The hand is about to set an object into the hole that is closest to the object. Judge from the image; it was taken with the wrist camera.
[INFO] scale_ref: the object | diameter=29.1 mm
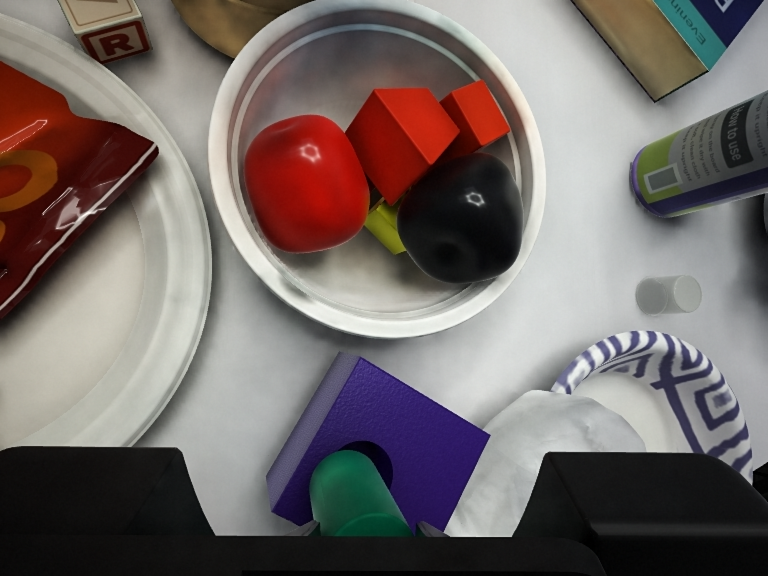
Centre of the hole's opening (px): [359, 476]
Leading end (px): [344, 484]
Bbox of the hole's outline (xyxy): [324, 440, 392, 513]
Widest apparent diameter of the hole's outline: 75 px
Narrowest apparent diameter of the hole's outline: 66 px
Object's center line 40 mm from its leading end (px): [361, 532]
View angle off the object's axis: 23°
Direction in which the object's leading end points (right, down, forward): [-0.22, 0.01, 0.98]
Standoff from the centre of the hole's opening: 1.5 mm
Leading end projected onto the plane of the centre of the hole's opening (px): [343, 483]
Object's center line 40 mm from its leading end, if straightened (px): [368, 522]
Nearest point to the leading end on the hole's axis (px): [360, 478]
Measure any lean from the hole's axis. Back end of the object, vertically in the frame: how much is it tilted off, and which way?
4°, down
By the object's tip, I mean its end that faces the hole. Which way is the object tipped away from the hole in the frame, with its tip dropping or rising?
rising
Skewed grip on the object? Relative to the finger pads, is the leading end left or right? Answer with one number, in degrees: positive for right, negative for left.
-11
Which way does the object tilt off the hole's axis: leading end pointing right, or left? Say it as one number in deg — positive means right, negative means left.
4
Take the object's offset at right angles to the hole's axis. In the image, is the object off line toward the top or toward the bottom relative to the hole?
Toward the bottom
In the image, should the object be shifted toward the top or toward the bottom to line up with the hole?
Toward the top
